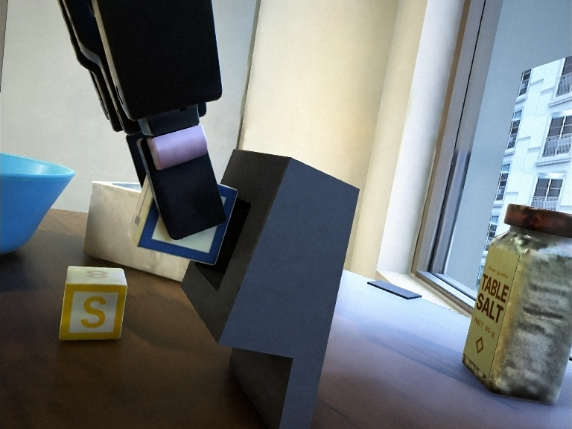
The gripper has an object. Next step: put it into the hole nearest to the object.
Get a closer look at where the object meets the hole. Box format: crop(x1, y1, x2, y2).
crop(110, 140, 310, 340)
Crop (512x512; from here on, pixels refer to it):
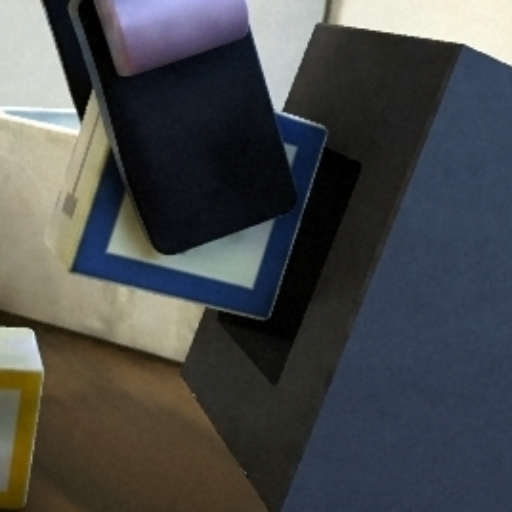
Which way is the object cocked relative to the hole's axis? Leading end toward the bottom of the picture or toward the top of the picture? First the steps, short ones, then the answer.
Leading end at (271, 213)
20 mm back along its center line: (150, 178)
If it were straight, that would be at (152, 173)
The difference has a component of 4.9 px toward the bottom of the picture
At about 6.57 px/mm, that's 4.9 / 6.57 = 0.7 mm
Its tail end leans asin(0.7 / 20) = 2° that way, so its leading end points toward the top of the picture
So: Up
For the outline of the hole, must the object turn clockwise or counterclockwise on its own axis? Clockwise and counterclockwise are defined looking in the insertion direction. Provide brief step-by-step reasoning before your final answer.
Across its leading end, its midline runs from (242, 304) to (299, 123)
Matched to the hole, that would run from (240, 302) to (302, 124)
So it's rolled about 5° counterclockwise
So: Clockwise
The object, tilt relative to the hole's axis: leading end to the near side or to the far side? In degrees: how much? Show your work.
If it were straight, the object would be seen about 70° from end-on
It's seen about 72° from end-on
Its tail end leans 72 - 70 = 2° to the far side, so its leading end points to the near side
So: 2° to the near side
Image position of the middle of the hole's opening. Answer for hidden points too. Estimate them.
(282, 248)
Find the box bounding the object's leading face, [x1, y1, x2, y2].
[219, 119, 332, 323]
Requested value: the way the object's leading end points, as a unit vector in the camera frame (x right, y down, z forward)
[0.85, 0.28, 0.45]
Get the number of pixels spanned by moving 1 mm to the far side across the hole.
2.3
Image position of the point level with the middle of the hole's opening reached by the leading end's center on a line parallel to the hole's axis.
(288, 219)
